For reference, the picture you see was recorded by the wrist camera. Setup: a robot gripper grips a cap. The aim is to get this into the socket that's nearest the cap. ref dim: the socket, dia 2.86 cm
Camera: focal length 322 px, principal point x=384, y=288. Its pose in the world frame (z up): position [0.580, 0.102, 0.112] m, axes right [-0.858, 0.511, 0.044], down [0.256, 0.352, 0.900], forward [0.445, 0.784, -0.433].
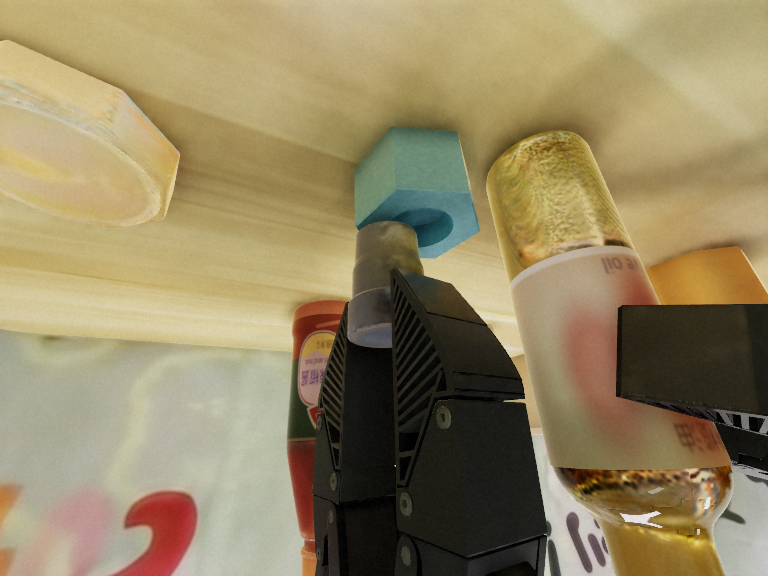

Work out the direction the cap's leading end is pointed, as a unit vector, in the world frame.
[-0.01, -0.02, -1.00]

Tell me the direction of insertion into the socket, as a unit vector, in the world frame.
[0.00, 0.00, -1.00]

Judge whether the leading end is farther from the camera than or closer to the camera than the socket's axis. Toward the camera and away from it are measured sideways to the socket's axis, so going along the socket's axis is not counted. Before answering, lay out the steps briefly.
Leading end at x=385, y=238, socket at x=419, y=229
Gap along the axis ≈ 0.7 mm
Pushed straight in, it lands at x=385, y=237
Its miss has a component of 4.5 px farther from the camera
Scale that way ≈ 1.36 px/mm
Offset = 4.5 / 1.36 = 3.3 mm
=> farther

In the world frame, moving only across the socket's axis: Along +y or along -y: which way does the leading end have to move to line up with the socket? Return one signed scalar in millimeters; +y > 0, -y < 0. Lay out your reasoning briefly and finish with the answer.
Move right ≈ 14.5 mm, along [-0.91, 0.42, 0.00]
Move farther from the camera ≈ -3.3 mm, along [0.42, 0.91, 0.00]
y: 14.5 × 0.42 + -3.3 × 0.91 = 3.1 mm
=> 3.1

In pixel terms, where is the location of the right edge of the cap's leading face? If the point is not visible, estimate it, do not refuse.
x=416, y=235

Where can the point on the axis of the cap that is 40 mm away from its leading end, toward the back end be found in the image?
x=391, y=327

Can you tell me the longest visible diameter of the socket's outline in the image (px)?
68 px

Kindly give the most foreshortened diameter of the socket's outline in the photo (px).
39 px

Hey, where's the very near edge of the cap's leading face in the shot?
x=382, y=220

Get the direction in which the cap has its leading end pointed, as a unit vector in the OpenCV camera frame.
[-0.05, -0.91, 0.41]
